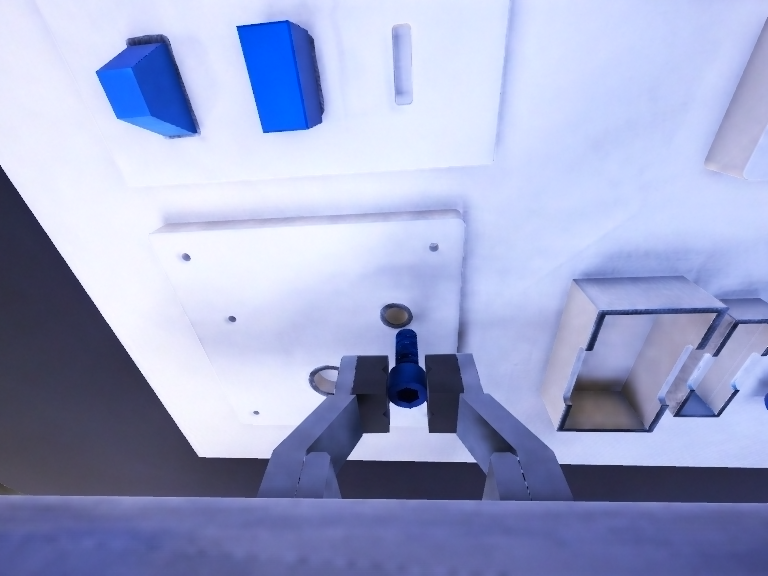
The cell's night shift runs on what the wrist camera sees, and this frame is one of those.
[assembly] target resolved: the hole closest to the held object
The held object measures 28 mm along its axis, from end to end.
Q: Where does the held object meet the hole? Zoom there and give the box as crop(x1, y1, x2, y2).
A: crop(340, 300, 460, 420)
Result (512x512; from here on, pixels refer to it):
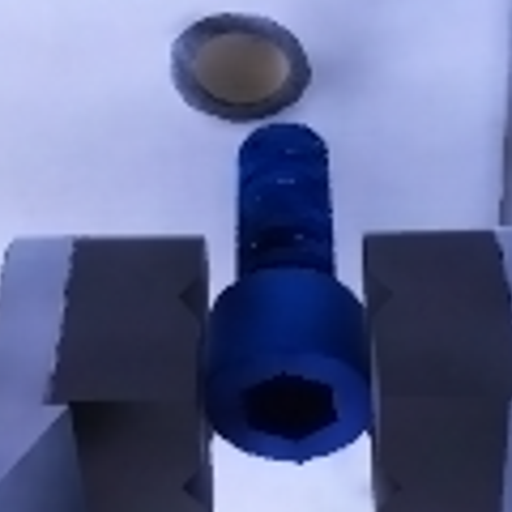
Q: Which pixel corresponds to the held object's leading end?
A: [282, 153]
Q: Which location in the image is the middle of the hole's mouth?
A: [240, 70]
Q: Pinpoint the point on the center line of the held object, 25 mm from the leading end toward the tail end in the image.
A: [288, 375]
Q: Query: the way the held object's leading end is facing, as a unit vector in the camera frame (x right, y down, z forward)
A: [0.04, -0.53, 0.85]
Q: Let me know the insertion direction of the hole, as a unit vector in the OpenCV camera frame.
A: [0.06, -0.54, 0.84]
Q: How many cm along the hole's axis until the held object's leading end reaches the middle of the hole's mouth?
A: 0.71 cm
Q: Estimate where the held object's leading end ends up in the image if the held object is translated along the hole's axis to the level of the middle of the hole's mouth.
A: [282, 102]
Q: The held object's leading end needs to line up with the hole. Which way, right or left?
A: Left
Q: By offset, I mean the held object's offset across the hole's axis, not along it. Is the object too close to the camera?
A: No.
